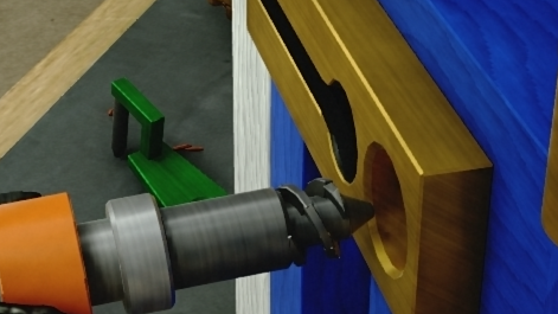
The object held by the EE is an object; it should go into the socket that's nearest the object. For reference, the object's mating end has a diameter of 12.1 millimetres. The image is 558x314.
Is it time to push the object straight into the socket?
Not yet. Tilt the object's tail end 3° up in the image and 2° closer to the camera, pivoting on its leading end. Shift the object 4 mm closer to the camera. Then guide it straight in.
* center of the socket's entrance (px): (386, 209)
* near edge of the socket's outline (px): (405, 207)
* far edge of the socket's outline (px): (369, 211)
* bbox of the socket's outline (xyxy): [367, 148, 408, 271]
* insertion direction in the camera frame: [0.99, -0.13, 0.08]
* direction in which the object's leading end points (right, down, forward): [0.98, -0.18, 0.05]
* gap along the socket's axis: 1 mm
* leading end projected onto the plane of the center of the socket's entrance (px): (379, 208)
